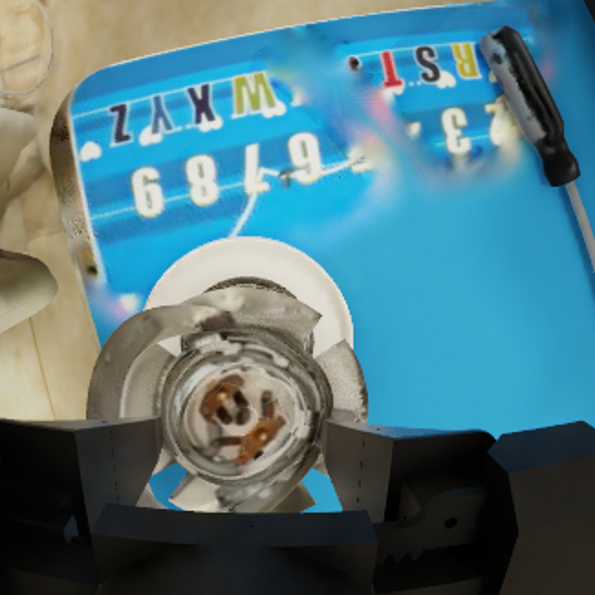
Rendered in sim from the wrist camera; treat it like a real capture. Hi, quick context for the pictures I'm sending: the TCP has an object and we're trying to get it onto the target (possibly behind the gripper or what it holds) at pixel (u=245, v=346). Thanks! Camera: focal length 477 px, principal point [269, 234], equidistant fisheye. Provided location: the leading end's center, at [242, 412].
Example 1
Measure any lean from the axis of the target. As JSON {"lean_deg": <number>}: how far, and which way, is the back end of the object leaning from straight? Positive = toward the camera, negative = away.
{"lean_deg": 12.7}
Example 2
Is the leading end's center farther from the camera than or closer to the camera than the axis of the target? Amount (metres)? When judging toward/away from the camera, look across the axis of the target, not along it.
0.0098 m farther
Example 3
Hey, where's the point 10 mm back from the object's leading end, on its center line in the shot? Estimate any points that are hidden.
[242, 419]
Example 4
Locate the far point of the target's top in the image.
[242, 440]
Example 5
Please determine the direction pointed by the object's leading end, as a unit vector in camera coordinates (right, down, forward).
[-0.03, 0.12, 0.99]
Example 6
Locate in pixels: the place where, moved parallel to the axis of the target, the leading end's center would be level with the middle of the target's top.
[244, 365]
